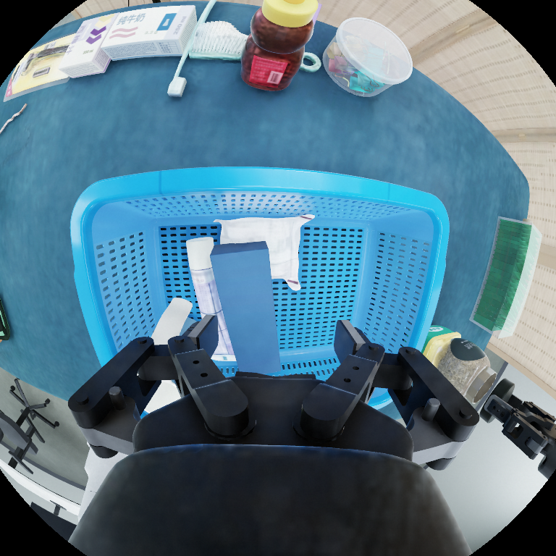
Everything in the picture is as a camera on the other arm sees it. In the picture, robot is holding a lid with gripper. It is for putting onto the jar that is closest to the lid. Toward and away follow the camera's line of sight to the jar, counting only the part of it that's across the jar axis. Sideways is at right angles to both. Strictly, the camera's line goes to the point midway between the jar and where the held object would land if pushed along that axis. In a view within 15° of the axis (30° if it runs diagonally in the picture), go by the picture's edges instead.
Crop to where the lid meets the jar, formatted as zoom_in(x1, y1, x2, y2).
zoom_in(440, 340, 540, 440)
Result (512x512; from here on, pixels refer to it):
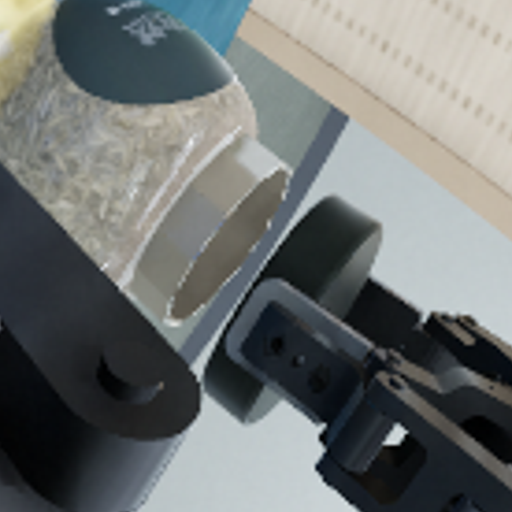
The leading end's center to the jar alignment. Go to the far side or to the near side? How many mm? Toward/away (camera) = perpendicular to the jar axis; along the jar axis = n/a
Hard to tell from this view: somewhere between 5 mm to the near side and 16 mm to the far side. A closer look or another angle would help.
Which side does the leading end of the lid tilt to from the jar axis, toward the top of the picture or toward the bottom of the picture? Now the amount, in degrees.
5 degrees down
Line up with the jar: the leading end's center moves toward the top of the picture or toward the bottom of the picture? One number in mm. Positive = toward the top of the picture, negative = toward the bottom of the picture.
2
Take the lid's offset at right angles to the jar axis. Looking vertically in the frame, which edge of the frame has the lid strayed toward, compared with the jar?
The bottom edge
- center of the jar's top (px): (231,247)
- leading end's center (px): (270,293)
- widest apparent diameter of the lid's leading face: 237 px
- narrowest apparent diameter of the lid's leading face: 42 px
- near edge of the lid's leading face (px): (253,278)
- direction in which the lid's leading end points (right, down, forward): [-0.20, -0.23, 0.95]
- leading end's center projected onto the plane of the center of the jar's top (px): (223,250)
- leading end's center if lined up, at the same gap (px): (278,288)
